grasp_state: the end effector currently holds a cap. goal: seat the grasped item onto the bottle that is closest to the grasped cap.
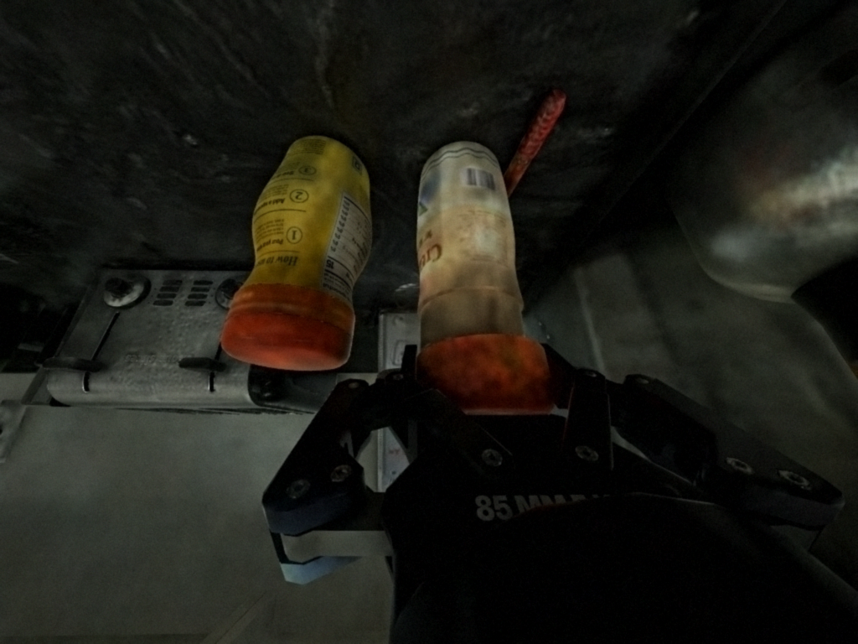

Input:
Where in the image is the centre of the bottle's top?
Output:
[471, 352]

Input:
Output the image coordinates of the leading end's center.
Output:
[477, 360]

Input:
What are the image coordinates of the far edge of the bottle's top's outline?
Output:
[473, 364]

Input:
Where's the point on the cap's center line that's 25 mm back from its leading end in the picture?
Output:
[482, 403]

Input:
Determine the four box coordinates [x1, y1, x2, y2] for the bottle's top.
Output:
[420, 334, 526, 364]

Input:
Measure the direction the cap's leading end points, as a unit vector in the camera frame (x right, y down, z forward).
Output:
[-0.01, -0.88, 0.48]

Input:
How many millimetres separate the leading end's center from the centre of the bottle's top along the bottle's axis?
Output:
9.6 mm

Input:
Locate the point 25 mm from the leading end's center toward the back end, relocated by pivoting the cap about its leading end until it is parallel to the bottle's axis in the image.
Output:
[481, 403]

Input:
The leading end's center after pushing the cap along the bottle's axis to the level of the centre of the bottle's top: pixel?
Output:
[476, 345]

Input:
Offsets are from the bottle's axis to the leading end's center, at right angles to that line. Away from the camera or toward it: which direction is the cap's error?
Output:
Toward the camera.

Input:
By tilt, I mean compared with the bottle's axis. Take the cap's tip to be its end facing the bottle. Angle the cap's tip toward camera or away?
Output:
toward

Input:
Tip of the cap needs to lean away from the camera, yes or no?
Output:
No

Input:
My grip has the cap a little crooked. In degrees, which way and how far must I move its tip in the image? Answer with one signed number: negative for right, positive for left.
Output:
-2°

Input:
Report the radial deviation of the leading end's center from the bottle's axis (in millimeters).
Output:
14.5 mm
